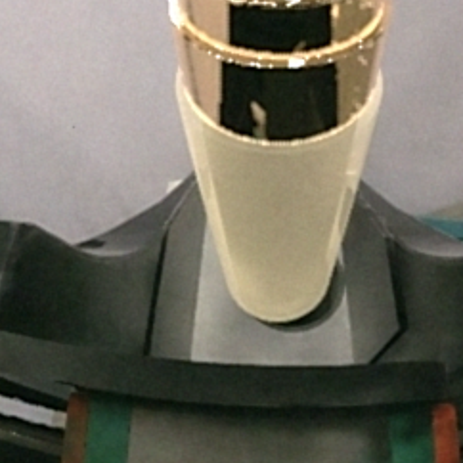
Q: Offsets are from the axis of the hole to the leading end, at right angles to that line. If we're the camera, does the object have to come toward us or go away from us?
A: away from us
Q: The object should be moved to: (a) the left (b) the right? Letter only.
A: b
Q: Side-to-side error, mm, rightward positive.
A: -6 mm
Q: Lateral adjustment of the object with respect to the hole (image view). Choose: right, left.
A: Right
